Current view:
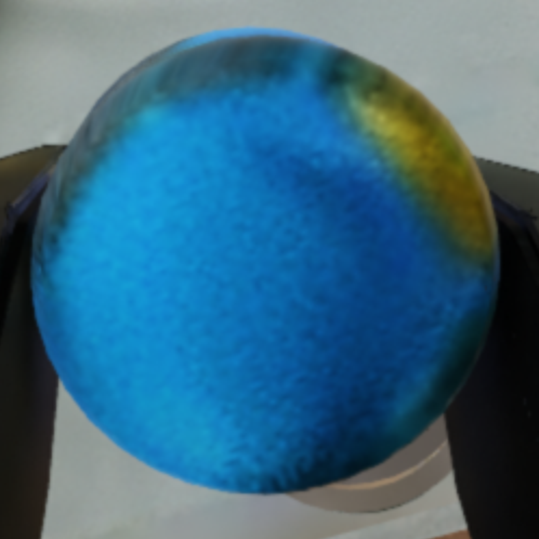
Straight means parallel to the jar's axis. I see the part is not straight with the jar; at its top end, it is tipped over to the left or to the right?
It is tipped to the right.
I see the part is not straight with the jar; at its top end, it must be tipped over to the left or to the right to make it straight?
It must be tipped to the left.
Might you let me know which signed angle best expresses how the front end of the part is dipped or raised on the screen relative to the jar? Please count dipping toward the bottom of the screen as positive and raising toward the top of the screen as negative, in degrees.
-27.9°
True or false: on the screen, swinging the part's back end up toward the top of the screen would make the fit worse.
False
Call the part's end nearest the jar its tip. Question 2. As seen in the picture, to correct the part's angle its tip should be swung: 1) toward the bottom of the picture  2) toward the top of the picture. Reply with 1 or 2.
1
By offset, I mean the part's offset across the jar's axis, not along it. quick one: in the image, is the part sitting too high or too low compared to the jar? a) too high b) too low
a
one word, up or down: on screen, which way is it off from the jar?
up
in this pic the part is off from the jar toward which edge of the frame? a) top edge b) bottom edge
a
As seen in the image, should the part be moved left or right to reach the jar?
Right
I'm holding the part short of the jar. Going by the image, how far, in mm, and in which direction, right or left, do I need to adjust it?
6.7 mm, right
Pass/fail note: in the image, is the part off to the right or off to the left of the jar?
Off to the left
